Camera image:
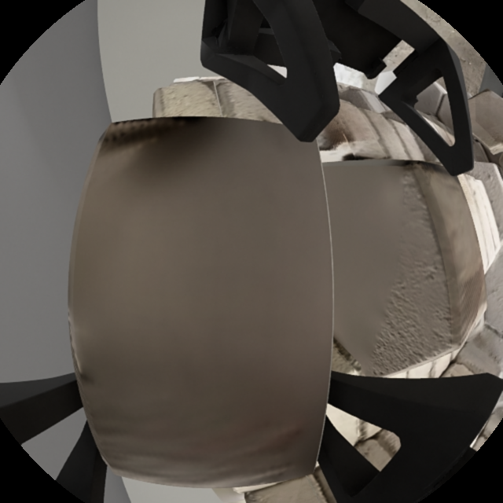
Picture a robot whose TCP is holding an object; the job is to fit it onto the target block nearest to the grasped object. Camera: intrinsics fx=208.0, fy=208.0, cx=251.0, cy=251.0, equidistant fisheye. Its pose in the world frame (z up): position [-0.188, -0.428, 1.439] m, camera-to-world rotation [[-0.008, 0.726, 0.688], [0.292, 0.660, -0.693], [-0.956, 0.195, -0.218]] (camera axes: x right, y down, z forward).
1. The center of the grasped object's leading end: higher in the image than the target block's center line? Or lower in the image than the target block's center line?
Higher
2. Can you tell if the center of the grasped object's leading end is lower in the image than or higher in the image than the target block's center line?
Higher
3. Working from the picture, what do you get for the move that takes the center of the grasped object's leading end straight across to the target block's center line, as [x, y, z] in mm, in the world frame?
[8.9, -2.2, 0.0]
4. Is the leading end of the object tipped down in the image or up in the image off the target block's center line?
Down
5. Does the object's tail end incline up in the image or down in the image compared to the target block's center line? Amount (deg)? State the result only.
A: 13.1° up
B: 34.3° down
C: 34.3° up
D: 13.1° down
A
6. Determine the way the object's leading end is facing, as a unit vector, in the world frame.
[0.12, 0.19, -0.97]
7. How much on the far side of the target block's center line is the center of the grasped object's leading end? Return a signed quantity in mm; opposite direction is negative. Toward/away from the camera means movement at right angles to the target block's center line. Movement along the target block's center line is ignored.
-8.7
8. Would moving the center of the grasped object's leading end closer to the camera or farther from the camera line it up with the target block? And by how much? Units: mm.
Farther, 8.7 mm
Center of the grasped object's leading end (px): (259, 299)
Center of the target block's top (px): (349, 275)
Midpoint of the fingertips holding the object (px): (202, 381)
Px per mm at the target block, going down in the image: 1.1
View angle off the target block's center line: 52.8°
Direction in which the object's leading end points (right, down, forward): [0.99, 0.03, 0.17]
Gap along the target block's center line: 86.3 mm
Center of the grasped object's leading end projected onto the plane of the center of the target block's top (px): (354, 271)
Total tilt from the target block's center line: 13.1°
